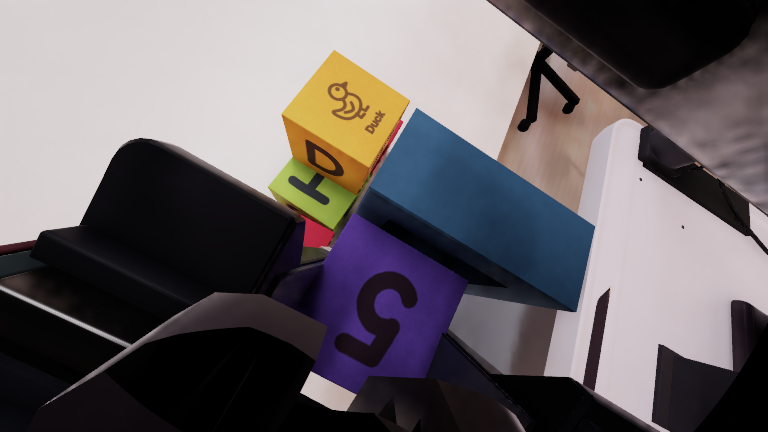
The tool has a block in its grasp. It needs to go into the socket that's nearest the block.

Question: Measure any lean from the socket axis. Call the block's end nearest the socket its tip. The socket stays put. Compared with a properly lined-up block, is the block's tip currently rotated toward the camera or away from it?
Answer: The tip is rotated 4° toward the camera.
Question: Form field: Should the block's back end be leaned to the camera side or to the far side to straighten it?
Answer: The back end should be leaned 4° to the camera side.
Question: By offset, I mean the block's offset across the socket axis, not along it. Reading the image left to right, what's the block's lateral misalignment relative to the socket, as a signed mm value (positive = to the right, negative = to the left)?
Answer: -13 mm
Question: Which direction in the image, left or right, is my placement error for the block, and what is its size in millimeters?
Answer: Left, 13 mm
